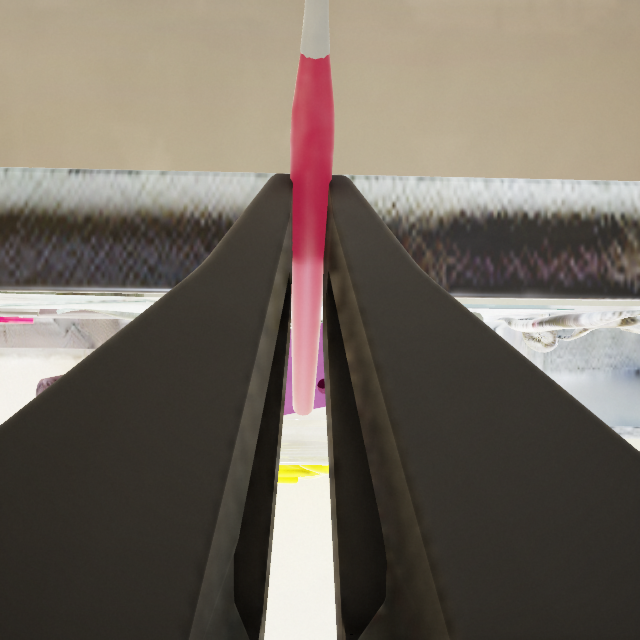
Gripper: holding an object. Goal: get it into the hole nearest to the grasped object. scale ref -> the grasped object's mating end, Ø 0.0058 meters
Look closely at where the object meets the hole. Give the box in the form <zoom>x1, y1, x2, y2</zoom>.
<zoom>210, 310, 380, 480</zoom>
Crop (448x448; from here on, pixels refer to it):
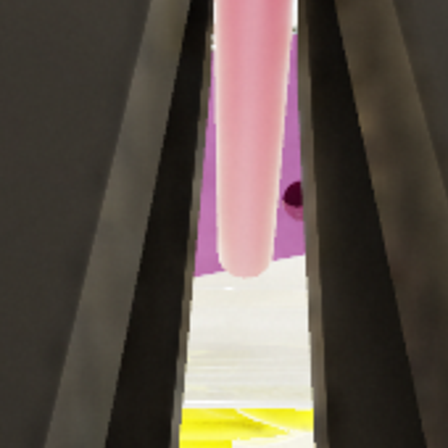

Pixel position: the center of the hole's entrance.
x=303, y=200

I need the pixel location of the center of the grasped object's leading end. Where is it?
x=245, y=256

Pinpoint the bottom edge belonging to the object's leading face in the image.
x=245, y=282

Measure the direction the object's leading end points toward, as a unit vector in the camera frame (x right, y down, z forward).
[-0.04, 0.56, 0.83]

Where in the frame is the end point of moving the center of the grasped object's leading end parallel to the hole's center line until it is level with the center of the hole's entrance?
x=240, y=184

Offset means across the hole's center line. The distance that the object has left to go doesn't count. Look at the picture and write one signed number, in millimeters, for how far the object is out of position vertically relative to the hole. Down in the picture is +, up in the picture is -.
-2.5 mm

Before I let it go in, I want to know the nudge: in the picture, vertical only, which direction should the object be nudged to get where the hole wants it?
Down

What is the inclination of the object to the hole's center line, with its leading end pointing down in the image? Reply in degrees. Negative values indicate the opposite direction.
32.9

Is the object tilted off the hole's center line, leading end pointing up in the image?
no

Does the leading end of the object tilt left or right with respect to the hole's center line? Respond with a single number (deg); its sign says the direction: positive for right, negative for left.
-0.4

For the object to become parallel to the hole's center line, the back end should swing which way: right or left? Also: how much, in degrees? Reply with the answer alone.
left, 0.4 degrees
